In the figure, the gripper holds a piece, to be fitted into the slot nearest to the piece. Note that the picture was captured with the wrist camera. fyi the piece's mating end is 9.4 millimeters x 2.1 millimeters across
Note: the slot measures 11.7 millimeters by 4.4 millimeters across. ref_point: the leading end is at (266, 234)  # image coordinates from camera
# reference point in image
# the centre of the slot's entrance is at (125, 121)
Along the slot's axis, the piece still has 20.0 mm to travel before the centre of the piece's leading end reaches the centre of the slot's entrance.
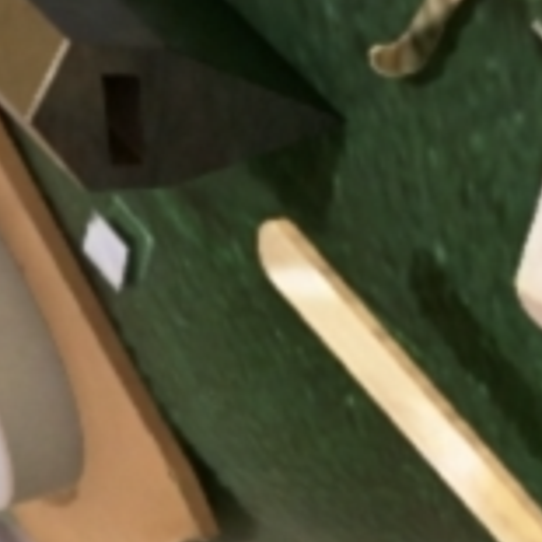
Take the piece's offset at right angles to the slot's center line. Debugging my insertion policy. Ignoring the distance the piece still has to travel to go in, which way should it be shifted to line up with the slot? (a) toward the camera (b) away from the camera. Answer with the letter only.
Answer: a
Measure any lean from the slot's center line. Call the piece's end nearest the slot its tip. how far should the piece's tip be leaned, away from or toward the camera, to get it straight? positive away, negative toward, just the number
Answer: +9°
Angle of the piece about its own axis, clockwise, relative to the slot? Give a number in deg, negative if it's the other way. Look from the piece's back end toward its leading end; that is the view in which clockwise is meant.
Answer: -2
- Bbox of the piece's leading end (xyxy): [256, 210, 276, 257]
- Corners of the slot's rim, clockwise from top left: (101, 73), (140, 75), (145, 165), (110, 166)
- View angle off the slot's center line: 41°
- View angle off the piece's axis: 56°
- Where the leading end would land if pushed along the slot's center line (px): (168, 134)
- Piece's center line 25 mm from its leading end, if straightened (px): (392, 363)
